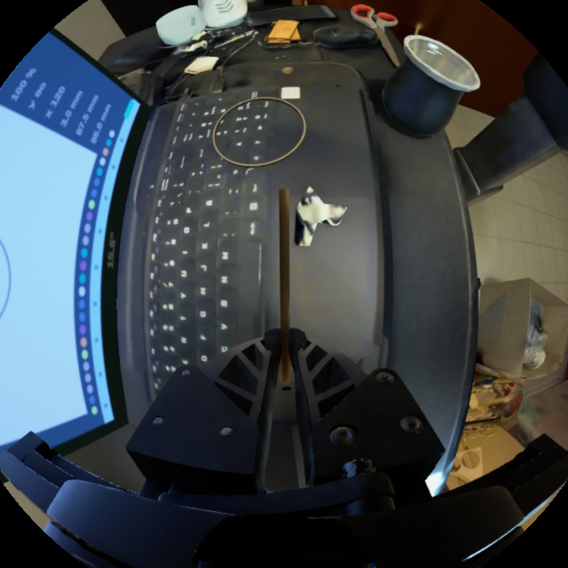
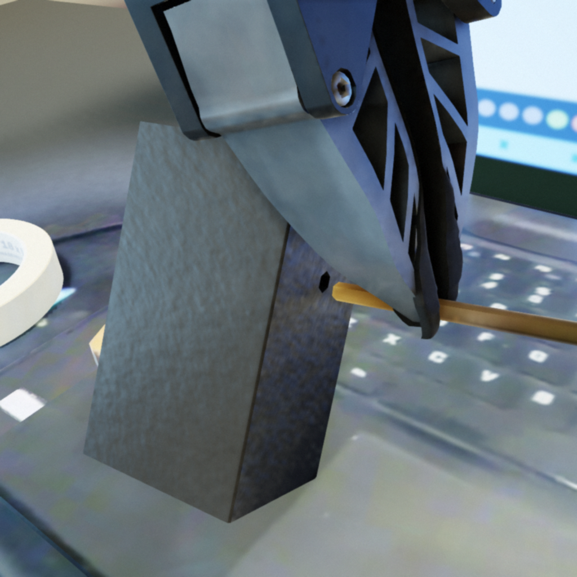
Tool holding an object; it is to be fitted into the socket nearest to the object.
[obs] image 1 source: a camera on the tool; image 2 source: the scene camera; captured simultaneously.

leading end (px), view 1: (285, 381)
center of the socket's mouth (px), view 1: (286, 388)
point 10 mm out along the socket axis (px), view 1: (284, 371)
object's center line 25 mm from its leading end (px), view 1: (285, 338)
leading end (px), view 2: (337, 291)
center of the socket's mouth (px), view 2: (324, 282)
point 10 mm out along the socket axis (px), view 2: (359, 291)
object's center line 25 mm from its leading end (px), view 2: (423, 306)
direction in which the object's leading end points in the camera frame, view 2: [-0.76, -0.14, 0.64]
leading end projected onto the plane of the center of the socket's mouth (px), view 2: (325, 288)
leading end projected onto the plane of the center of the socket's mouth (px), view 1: (286, 387)
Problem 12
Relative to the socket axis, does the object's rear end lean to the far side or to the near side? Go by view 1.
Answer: near side
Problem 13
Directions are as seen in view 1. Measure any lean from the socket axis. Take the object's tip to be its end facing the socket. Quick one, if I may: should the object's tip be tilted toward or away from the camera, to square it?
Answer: Toward
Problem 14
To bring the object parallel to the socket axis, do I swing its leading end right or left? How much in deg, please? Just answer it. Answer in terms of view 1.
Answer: 5.5° right
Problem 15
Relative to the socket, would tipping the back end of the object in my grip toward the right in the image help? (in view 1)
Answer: No
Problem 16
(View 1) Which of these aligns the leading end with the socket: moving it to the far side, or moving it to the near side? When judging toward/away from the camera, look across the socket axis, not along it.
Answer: near side
